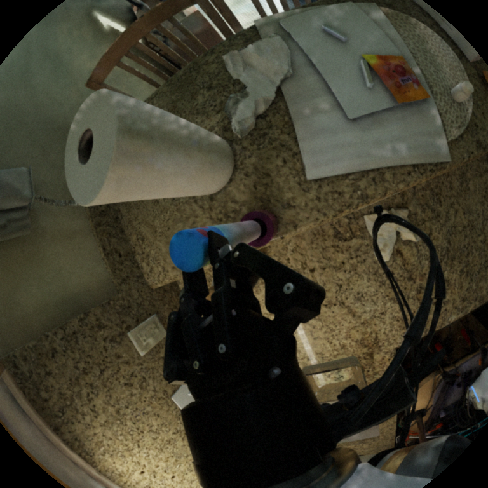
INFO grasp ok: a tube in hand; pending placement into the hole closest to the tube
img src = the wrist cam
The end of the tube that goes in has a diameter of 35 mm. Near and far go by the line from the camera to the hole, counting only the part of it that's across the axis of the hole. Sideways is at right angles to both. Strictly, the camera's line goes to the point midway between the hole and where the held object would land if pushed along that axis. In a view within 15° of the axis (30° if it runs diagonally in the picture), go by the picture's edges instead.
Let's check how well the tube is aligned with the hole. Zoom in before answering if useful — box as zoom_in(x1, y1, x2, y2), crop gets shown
zoom_in(200, 160, 300, 260)
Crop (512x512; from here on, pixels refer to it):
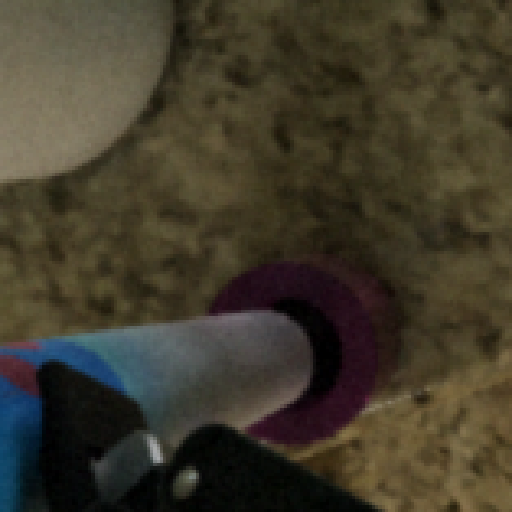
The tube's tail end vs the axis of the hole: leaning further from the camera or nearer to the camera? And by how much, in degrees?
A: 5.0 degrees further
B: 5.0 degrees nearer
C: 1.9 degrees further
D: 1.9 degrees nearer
B
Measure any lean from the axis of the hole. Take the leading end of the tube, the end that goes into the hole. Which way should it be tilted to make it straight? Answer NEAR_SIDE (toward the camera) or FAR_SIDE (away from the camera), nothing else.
NEAR_SIDE
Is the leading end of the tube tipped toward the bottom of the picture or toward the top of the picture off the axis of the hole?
down
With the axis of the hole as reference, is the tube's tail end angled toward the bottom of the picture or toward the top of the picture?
up
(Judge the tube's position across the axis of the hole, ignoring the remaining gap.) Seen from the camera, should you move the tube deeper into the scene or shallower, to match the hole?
Shallower
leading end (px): (265, 360)
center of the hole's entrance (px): (286, 355)
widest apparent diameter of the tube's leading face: 100 px
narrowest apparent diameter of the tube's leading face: 95 px
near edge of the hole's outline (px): (335, 328)
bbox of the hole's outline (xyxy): [232, 297, 342, 412]
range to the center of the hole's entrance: 37.2 cm
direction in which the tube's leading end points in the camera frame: [0.28, -0.15, 0.95]
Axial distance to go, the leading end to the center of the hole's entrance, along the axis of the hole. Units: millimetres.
Can't tell exactly at this size: probably 0 to 26 mm. A closer look would help.
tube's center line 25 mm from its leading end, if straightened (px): (242, 372)
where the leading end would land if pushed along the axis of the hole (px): (269, 357)
